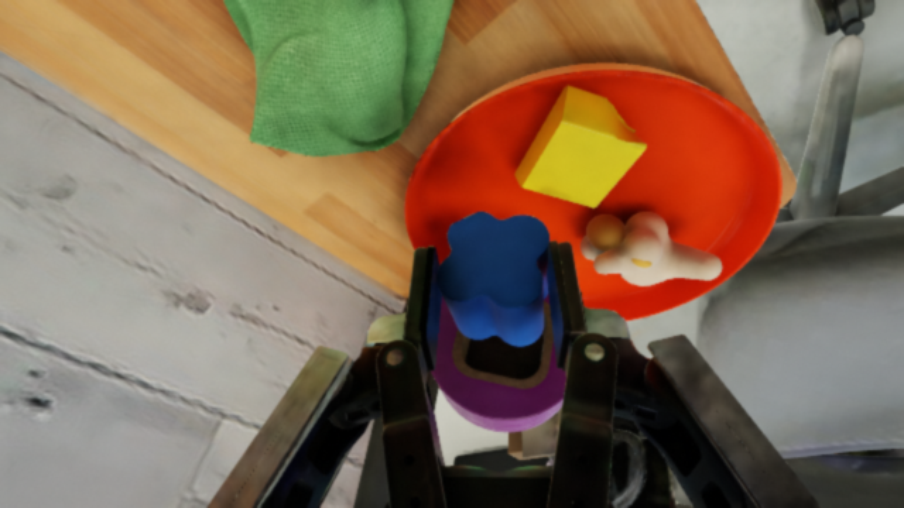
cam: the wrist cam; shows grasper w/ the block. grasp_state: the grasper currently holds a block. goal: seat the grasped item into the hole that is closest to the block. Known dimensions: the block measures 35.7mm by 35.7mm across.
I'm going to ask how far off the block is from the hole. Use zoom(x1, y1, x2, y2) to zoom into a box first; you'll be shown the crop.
zoom(380, 200, 590, 410)
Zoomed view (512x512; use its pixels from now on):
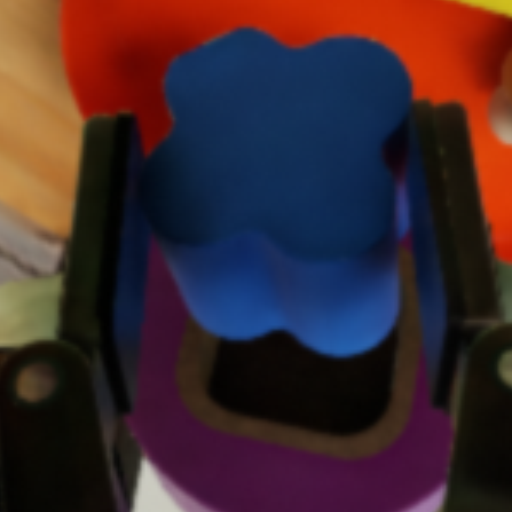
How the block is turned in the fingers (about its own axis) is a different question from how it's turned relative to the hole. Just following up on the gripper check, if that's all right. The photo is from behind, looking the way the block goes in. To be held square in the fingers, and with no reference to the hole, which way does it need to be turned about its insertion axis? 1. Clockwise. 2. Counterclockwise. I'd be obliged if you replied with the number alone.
2
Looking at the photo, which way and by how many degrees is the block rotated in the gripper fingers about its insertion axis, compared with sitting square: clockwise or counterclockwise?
clockwise, 12°
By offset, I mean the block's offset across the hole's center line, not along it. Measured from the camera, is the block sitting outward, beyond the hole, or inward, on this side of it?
Outward
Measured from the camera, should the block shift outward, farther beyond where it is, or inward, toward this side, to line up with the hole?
Inward
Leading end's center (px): [298, 247]
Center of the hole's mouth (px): [302, 330]
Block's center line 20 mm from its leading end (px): [287, 196]
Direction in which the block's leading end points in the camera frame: [0.18, 0.48, 0.86]
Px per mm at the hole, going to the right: 5.2
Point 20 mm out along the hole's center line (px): [302, 293]
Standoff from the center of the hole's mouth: 32.5 mm
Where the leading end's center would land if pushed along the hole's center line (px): [299, 312]
